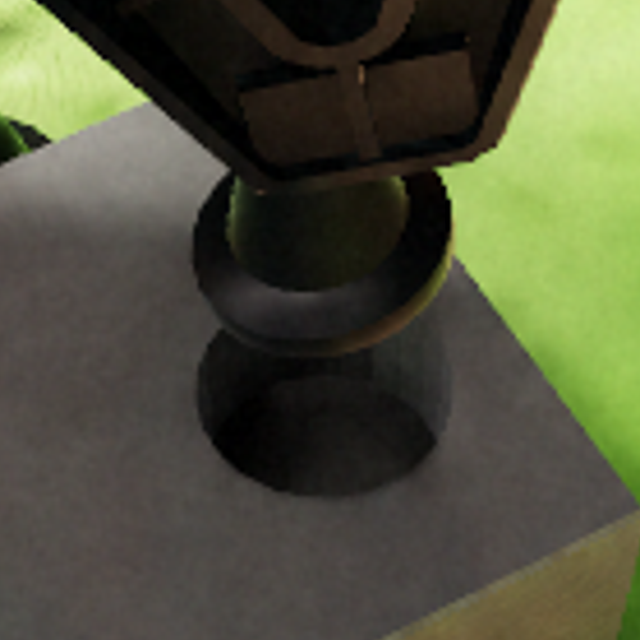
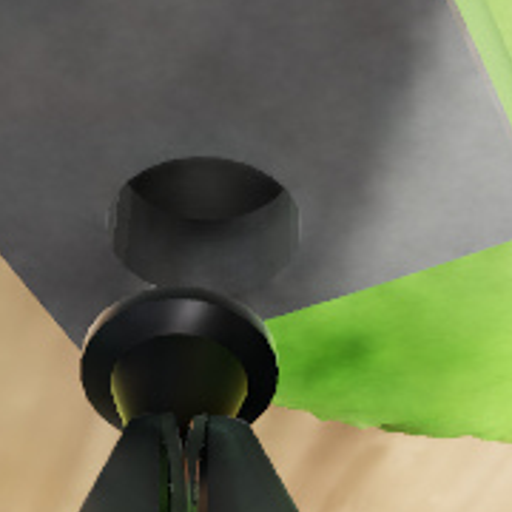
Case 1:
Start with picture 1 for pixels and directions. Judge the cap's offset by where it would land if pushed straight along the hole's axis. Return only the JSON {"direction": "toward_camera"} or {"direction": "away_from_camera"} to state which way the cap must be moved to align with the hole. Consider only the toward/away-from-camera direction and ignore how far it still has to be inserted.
{"direction": "away_from_camera"}
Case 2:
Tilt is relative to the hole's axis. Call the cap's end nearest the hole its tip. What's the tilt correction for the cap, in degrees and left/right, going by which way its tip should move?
9.4° left
